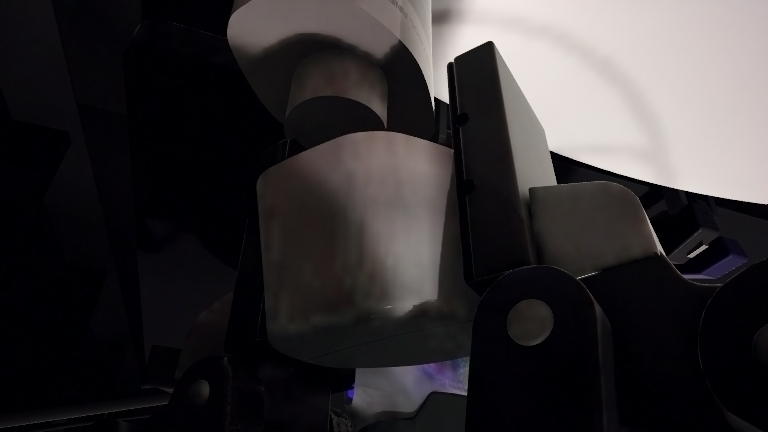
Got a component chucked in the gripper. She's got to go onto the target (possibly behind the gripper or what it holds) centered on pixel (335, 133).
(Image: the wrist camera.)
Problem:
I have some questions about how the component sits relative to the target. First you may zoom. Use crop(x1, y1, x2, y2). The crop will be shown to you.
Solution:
crop(190, 0, 600, 410)
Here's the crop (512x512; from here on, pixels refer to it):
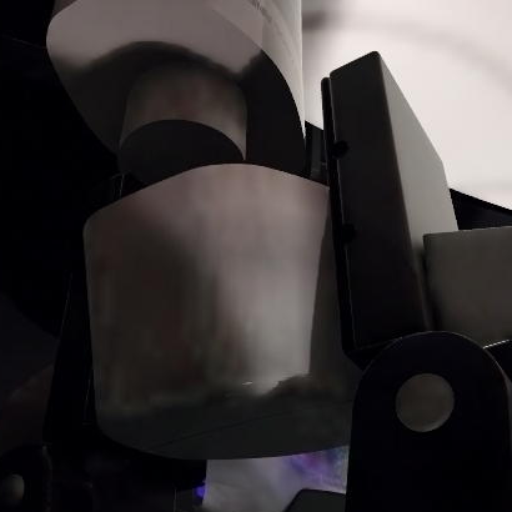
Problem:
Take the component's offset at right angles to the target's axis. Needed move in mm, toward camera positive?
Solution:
-5 mm
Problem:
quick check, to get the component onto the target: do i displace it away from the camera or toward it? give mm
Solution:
away from the camera, 5 mm
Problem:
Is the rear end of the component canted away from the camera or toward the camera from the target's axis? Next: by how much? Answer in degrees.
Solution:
11.8° away
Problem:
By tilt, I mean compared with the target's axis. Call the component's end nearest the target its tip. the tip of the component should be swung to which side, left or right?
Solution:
right
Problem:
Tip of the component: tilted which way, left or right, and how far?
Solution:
9.9° to the left
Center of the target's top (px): (181, 167)
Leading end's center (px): (256, 255)
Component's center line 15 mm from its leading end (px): (276, 376)
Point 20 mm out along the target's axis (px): (170, 285)
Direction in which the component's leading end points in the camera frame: [-0.14, -0.91, 0.38]
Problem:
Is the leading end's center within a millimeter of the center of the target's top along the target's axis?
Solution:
No
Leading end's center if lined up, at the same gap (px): (171, 274)
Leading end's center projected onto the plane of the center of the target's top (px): (257, 146)
